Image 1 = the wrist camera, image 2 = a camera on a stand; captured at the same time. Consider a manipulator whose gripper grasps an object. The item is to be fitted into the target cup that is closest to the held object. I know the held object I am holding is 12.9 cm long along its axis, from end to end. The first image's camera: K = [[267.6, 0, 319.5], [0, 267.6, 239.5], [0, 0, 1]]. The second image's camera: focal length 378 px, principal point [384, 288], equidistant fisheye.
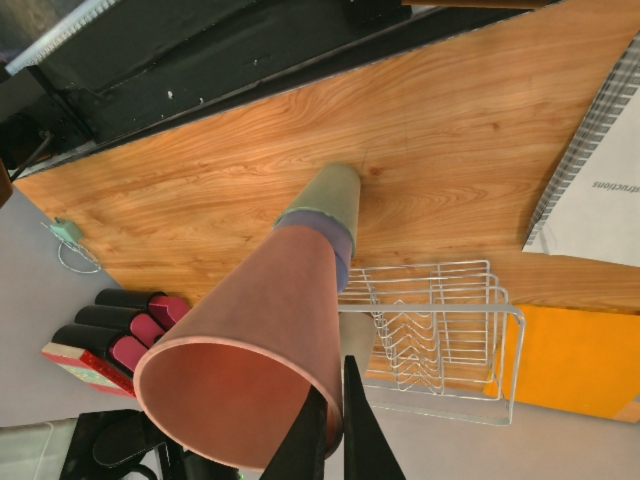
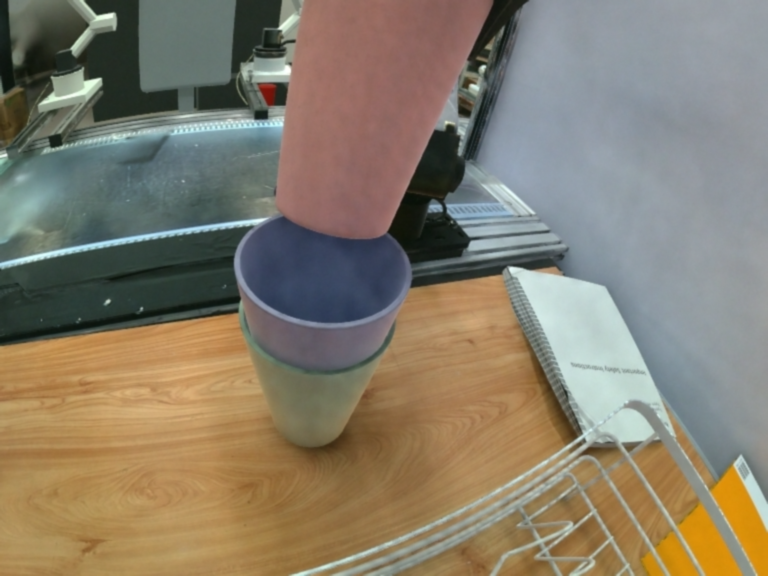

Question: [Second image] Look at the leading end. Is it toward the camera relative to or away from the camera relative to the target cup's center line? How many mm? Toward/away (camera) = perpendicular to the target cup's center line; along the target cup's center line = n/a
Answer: 25 mm away

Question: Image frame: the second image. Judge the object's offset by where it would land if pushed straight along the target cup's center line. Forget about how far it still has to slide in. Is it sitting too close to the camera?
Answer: No

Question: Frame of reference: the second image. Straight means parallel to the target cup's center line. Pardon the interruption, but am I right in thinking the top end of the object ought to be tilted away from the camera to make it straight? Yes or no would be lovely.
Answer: No

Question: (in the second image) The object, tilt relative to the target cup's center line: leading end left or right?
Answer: Left

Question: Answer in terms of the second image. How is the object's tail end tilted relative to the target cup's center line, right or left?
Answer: Right

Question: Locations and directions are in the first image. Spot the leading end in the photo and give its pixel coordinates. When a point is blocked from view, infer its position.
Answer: [298, 257]

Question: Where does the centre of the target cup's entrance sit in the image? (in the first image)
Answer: [301, 269]

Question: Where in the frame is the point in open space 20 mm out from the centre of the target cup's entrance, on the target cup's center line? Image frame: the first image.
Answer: [294, 286]

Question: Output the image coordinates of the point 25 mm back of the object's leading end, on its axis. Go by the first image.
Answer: [292, 274]

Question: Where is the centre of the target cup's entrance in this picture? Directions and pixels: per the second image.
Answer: [324, 258]

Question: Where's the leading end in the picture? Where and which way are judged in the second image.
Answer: [331, 215]

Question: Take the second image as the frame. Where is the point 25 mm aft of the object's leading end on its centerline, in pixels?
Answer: [343, 170]

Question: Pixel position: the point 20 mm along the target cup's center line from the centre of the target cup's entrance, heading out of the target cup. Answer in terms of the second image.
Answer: [328, 224]

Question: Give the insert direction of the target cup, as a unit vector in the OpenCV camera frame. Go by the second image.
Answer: [-0.19, 0.72, 0.67]

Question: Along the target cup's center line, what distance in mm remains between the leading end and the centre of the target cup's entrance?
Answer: 9 mm

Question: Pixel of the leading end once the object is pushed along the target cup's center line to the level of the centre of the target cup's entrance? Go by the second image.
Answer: [329, 229]

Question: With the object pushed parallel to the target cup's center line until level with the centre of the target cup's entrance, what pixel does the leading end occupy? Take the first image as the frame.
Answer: [302, 250]

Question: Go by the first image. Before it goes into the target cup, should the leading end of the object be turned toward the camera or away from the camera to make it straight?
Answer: toward

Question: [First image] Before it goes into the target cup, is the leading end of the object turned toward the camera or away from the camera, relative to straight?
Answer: away
